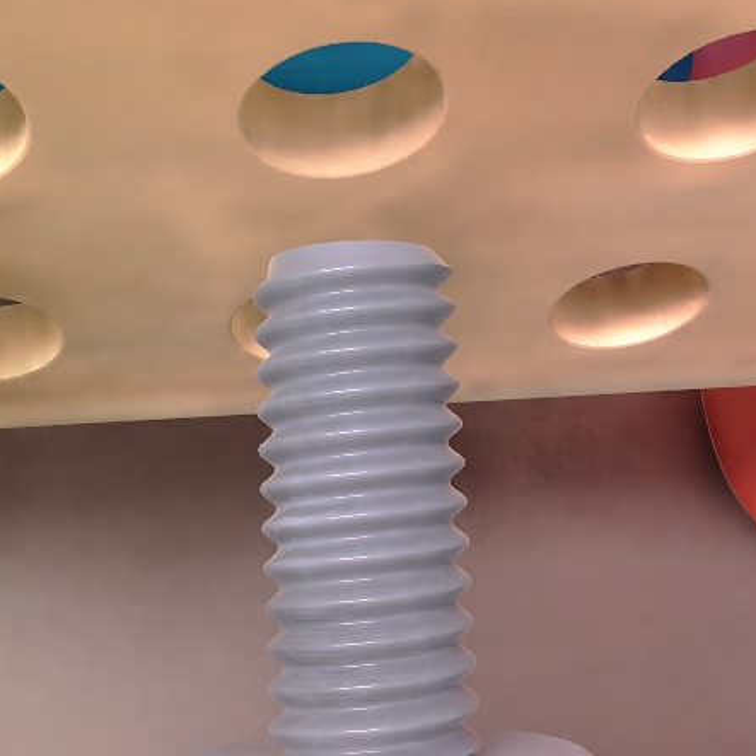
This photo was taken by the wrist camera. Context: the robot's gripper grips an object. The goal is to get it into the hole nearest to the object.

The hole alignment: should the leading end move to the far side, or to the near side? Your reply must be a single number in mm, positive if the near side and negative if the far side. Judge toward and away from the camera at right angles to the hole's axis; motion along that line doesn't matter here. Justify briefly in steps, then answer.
Leading end at (357, 256), hole at (342, 113)
Gap along the axis ≈ 14.7 mm
Pushed straight in, it lands at (336, 111)
Its miss has a component of 2.2 px to the near side
Scale that way ≈ 7.66 px/mm
Offset = 2.2 / 7.66 = 0.3 mm
Final answer: -0.3
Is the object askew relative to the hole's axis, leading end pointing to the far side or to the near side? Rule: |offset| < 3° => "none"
Near side
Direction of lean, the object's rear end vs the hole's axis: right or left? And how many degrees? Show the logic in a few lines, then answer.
Leading end at (357, 256)
30 mm back along its center line: (376, 643)
If it were straight, that would be at (409, 621)
The difference has a component of 38.3 px left
At about 13.91 px/mm, that's 38.3 / 13.91 = 2.8 mm
Its rear end leans asin(2.8 / 30) = 5° that way, so its leading end points right
Final answer: Left, 5°
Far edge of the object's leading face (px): (362, 272)
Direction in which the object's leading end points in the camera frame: [-0.04, -0.99, 0.13]
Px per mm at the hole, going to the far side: 7.6
